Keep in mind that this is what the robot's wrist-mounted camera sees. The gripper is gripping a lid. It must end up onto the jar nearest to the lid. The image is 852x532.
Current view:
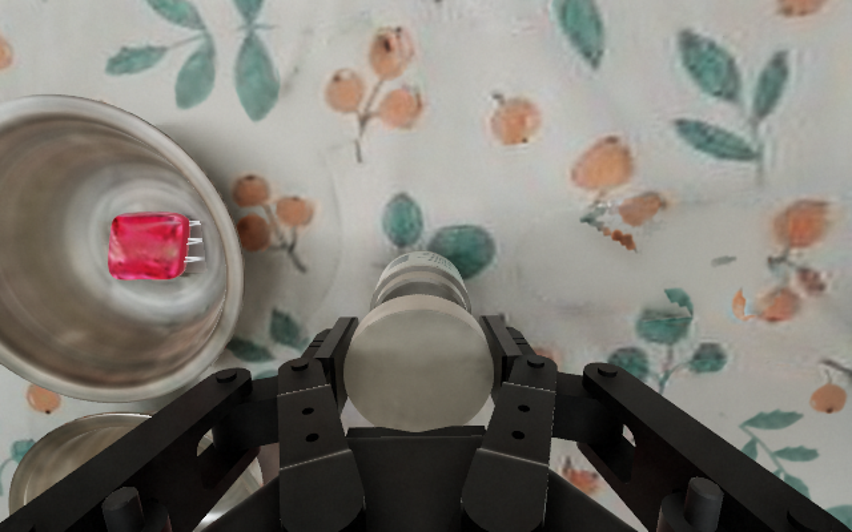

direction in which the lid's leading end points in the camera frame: [-0.01, -0.31, 0.95]
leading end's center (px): (419,358)
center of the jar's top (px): (420,324)
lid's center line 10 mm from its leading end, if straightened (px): (418,372)
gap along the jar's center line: 28.4 mm
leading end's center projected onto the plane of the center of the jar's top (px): (420,328)

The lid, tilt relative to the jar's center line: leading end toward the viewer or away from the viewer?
toward
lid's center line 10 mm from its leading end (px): (418,374)
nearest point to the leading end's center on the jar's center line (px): (419,354)
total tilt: 5°
